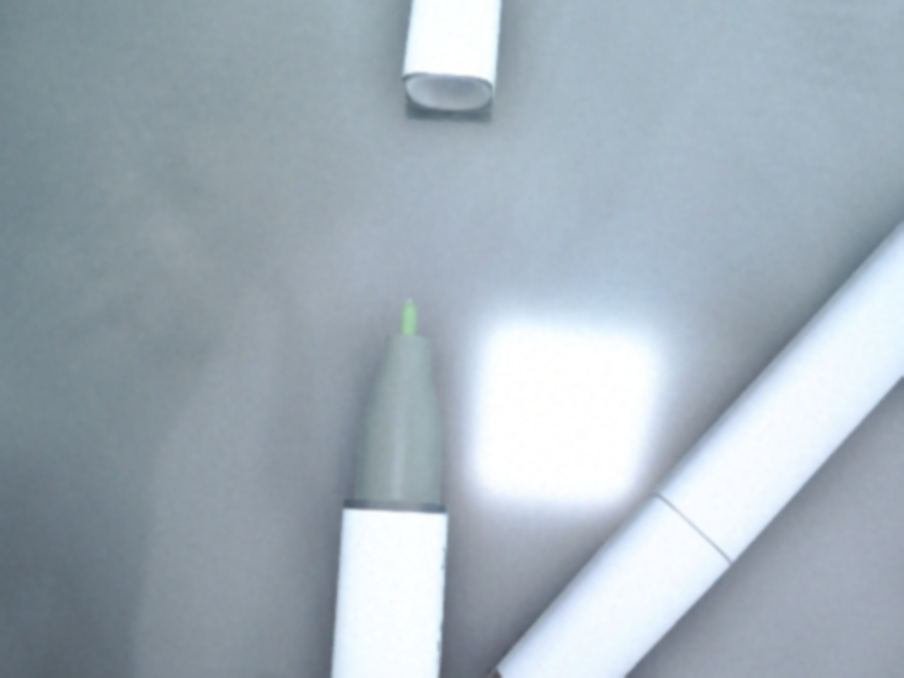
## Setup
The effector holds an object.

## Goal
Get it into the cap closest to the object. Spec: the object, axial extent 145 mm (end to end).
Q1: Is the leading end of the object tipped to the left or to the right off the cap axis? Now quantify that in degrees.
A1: 2 degrees left
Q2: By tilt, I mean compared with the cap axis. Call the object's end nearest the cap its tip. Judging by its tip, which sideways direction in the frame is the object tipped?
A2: Left
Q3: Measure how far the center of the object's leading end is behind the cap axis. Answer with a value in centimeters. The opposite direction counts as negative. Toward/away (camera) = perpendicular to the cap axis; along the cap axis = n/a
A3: -0.63
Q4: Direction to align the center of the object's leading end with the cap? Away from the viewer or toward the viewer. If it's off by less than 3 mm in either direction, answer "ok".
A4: Away
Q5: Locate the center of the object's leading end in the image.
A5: (409, 297)
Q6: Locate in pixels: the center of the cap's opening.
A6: (448, 94)
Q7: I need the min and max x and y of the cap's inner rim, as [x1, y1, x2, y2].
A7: [409, 77, 487, 110]
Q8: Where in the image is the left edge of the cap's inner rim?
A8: (408, 89)
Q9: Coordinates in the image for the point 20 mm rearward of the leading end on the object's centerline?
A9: (401, 434)
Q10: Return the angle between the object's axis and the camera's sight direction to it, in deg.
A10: 78
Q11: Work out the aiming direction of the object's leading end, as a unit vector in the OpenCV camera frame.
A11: [0.05, -0.98, 0.17]
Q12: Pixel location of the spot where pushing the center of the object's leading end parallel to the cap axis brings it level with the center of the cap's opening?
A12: (433, 75)
